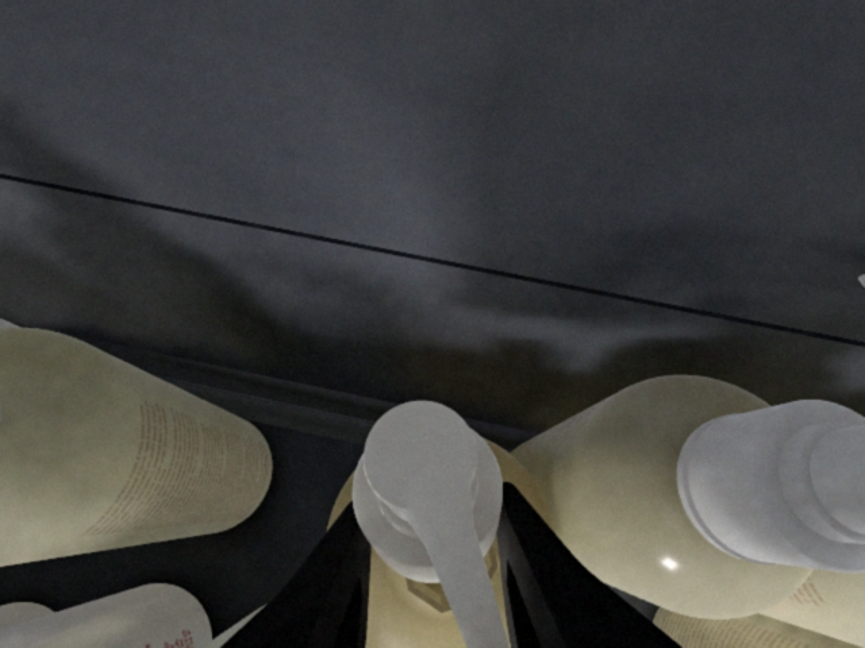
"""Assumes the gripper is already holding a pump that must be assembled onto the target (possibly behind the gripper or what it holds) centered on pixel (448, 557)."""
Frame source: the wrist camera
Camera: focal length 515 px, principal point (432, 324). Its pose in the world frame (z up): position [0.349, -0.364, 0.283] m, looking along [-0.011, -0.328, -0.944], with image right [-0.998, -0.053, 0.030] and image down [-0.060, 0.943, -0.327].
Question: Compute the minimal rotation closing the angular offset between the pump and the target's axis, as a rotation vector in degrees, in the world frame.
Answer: [-13, -5, 0]
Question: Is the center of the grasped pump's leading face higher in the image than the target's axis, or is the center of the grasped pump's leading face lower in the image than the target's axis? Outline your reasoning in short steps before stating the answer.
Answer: Leading end at (432, 509), target at (448, 557)
Gap along the axis ≈ 15.8 mm
Pushed straight on, it lands at (430, 508)
Its miss has a component of 49.1 px up in the image
Scale that way ≈ 4.35 px/mm
Offset = 49.1 / 4.35 = 11.3 mm
Answer: Higher
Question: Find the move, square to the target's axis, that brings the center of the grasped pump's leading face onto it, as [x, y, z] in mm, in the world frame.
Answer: [-5.0, 11.0, 0.0]
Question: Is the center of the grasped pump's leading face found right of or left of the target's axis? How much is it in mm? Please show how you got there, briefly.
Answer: Leading end at (432, 509), target at (448, 557)
Gap along the axis ≈ 15.8 mm
Pushed straight on, it lands at (430, 508)
Its miss has a component of 18.0 px left
Scale that way ≈ 4.04 px/mm
Offset = 18.0 / 4.04 = 4.5 mm
Answer: 4.5 mm left
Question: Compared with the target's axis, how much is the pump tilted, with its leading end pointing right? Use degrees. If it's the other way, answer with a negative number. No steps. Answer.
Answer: 5
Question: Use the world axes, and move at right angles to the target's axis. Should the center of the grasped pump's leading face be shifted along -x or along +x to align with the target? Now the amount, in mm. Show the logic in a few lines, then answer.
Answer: Move right ≈ 4.5 mm, along [-1.00, -0.05, 0.00]
Move down in the image ≈ 11.3 mm, along [-0.05, 1.00, 0.00]
x: 4.5 × -1.0 + 11.3 × -0.05 = -5.1 mm
Answer: 5.1 mm -x
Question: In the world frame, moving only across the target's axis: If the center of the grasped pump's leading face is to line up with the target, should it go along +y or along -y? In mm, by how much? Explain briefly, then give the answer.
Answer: Move right ≈ 4.5 mm, along [-1.00, -0.05, 0.00]
Move down in the image ≈ 11.3 mm, along [-0.05, 1.00, 0.00]
y: 4.5 × -0.05 + 11.3 × 1.0 = 11.1 mm
Answer: 11.1 mm +y
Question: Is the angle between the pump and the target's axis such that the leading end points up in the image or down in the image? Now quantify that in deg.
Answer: 13 degrees down
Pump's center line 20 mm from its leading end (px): (427, 485)
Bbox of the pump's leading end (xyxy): [366, 445, 498, 582]
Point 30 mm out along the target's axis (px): (458, 573)
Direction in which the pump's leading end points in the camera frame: [0.05, 0.53, 0.85]
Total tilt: 14 degrees
